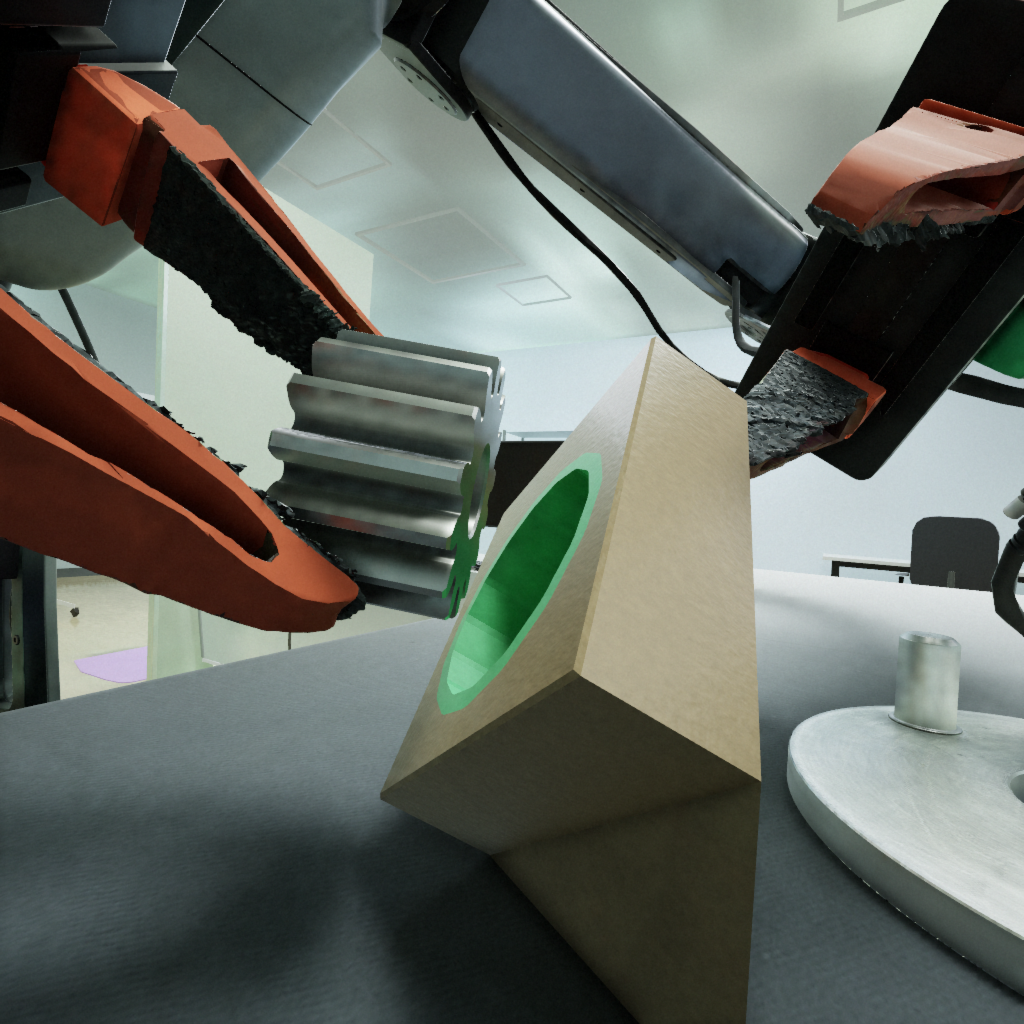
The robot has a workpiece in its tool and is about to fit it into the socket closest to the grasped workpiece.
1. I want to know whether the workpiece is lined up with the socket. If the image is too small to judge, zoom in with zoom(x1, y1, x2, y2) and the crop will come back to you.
zoom(220, 260, 770, 810)
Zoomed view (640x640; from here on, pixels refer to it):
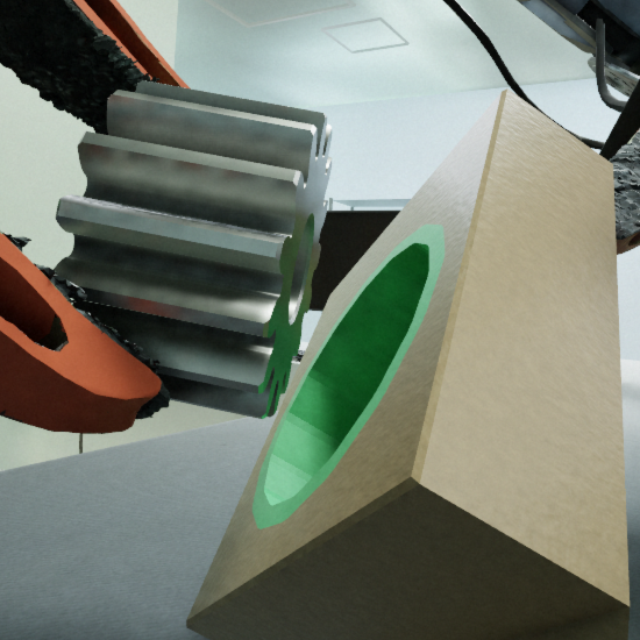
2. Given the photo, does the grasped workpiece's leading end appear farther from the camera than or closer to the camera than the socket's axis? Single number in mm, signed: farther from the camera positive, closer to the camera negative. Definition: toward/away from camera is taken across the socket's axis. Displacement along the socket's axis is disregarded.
-4.8
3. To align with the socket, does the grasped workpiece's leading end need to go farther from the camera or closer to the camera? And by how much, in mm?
farther, 4.8 mm
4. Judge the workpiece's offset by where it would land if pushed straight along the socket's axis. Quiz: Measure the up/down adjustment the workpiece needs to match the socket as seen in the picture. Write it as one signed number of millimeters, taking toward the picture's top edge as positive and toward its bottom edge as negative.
-8.9 mm
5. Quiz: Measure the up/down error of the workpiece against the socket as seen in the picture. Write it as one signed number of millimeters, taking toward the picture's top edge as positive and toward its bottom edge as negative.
+8.9 mm
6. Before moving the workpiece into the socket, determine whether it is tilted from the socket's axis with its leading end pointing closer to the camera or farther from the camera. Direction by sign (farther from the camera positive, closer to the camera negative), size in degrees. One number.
-13.5
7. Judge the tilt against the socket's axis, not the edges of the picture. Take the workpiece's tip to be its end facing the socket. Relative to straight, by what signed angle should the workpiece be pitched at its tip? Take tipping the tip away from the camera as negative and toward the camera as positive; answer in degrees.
-13.5°
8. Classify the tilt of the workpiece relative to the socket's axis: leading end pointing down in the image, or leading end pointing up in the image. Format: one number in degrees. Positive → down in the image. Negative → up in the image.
-20.3
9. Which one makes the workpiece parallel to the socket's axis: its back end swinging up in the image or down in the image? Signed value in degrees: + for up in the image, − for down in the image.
20.3
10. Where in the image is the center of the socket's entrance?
(342, 366)
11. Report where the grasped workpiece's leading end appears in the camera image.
(302, 269)
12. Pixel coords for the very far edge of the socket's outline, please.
(323, 348)
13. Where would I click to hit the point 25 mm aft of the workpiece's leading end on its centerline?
(130, 235)
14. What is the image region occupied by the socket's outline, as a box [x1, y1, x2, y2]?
[265, 242, 429, 504]
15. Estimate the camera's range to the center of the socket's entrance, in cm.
9.7 cm
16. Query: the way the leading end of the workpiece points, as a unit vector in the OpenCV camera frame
[0.98, 0.19, -0.06]
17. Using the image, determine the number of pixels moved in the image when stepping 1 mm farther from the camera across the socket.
1.5
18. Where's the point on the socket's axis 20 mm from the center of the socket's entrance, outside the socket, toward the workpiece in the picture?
(226, 296)
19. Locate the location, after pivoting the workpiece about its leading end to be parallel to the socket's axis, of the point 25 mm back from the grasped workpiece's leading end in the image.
(143, 170)
